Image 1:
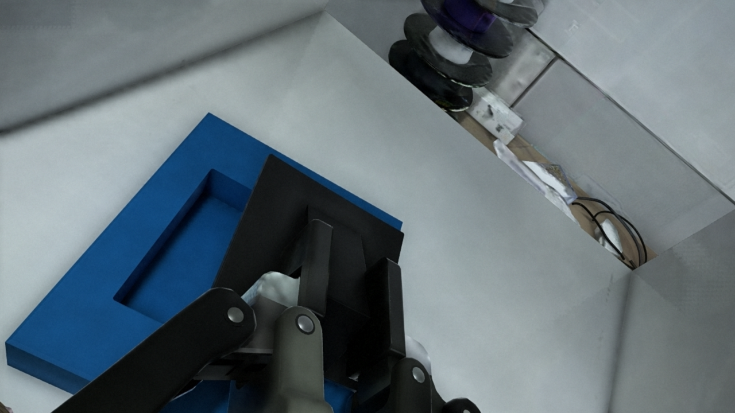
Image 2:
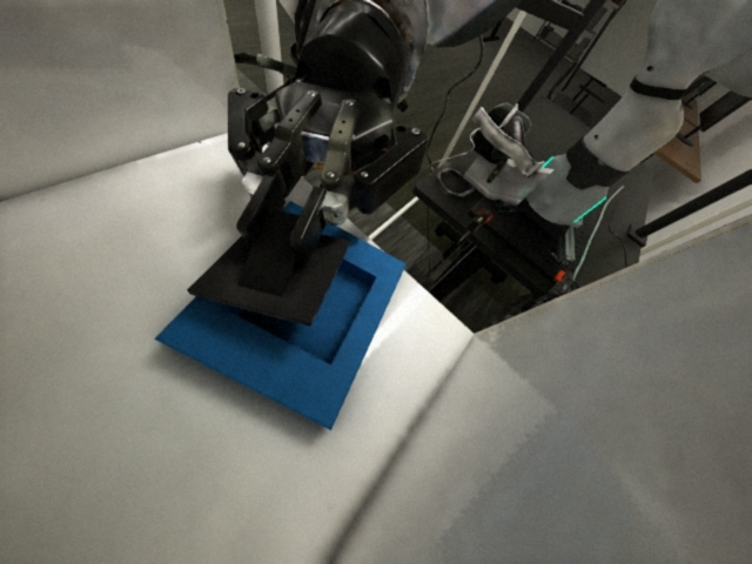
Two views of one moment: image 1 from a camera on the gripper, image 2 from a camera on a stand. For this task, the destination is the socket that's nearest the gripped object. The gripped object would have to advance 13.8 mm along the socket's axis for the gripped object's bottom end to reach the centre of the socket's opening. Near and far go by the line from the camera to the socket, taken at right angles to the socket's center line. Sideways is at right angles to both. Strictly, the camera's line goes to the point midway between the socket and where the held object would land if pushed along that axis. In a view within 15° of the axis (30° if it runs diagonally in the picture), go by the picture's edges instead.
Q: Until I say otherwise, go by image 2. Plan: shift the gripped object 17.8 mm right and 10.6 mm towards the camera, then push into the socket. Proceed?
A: Not yet. Swing the gripped object's back end 5.9 degrees right and 14.8 degrees towards the camera, pivoting on its lower end. Twist it 8.6 degrees clockwise, as seen from its back end. Then make that move, and guide it straight in.
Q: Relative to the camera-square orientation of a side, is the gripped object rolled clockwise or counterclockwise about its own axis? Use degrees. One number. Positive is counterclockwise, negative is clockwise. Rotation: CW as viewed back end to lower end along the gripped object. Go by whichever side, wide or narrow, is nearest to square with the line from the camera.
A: -35.3
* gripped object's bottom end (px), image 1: [313, 274]
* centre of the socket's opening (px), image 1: [250, 267]
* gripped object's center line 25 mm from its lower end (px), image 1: [351, 255]
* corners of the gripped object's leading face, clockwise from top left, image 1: [265, 157], [398, 236], [364, 397], [193, 327]
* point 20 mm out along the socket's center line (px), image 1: [267, 239]
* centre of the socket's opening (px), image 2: [311, 291]
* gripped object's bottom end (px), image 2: [281, 267]
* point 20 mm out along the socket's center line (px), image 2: [312, 277]
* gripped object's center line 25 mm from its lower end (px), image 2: [273, 233]
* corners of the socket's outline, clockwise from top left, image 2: [295, 232], [376, 276], [330, 364], [227, 310]
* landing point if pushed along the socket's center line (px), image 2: [282, 277]
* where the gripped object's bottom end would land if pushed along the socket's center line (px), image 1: [299, 291]
